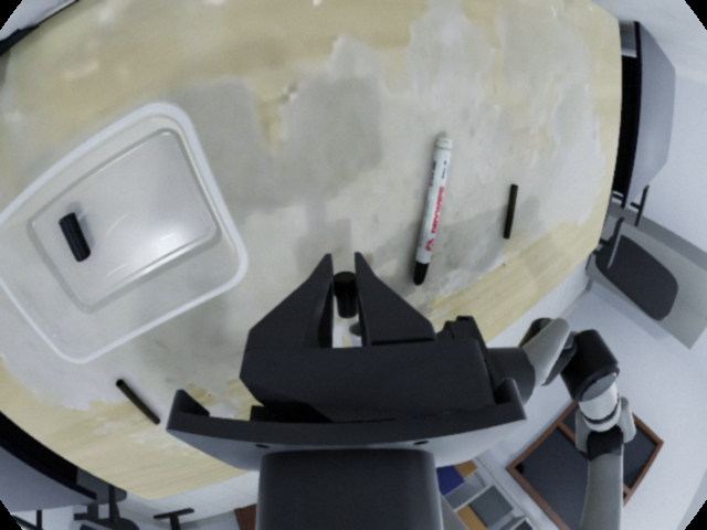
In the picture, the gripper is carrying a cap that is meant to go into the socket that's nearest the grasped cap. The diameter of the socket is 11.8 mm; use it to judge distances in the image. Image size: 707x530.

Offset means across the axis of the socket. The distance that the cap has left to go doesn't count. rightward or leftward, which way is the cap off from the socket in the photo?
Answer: leftward

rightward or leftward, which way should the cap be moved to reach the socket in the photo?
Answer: rightward

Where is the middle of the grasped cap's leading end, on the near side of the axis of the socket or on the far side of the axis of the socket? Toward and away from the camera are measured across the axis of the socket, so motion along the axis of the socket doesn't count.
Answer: near side

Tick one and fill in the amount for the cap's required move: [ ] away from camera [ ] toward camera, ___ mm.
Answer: Away from camera, 6 mm

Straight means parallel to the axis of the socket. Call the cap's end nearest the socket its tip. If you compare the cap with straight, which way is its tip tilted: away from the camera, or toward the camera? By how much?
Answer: Toward the camera, 5.4 degrees

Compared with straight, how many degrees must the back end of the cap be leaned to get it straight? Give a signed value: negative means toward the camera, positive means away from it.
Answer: -5.4°

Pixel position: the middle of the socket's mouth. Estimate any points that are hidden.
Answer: (360, 328)

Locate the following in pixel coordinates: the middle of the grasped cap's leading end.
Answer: (347, 312)

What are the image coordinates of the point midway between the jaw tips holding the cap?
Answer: (343, 261)

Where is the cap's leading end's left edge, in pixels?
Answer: (337, 313)

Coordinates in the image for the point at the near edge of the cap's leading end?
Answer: (348, 319)

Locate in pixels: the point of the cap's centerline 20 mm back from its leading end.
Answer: (345, 282)

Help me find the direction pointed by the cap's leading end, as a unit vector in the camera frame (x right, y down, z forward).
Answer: [0.07, 0.88, 0.46]

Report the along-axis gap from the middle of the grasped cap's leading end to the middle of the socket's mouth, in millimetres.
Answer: 20 mm

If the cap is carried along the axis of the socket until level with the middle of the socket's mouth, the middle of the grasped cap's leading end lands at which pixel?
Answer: (350, 336)

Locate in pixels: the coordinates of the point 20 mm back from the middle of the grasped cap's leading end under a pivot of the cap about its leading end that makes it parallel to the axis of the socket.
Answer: (344, 284)
